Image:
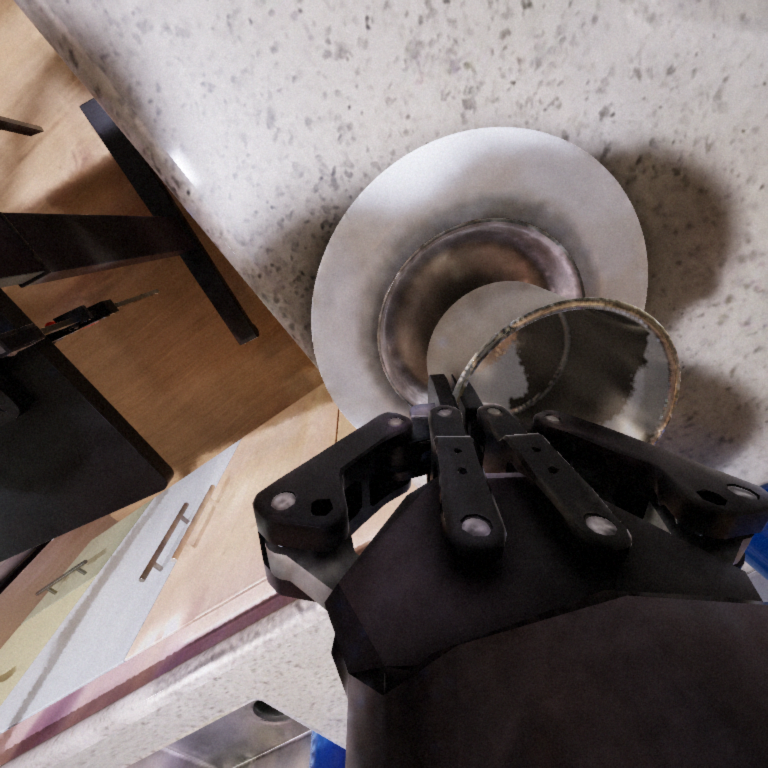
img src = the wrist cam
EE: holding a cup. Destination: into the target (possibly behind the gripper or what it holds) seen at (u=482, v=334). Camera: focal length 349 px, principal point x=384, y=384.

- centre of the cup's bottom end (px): x=497, y=354
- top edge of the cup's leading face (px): x=507, y=281
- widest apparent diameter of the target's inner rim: 214 px
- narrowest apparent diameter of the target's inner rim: 186 px
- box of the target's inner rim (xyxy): [381, 223, 582, 422]
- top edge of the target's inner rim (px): x=496, y=222
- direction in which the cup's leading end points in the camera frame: [-0.06, -0.41, 0.91]
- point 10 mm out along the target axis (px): x=488, y=339
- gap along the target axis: 3.5 mm
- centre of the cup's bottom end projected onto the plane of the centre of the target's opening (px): x=495, y=352
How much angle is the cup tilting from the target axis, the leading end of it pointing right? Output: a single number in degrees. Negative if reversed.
+1
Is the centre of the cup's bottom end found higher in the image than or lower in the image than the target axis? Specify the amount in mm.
lower, 12.3 mm
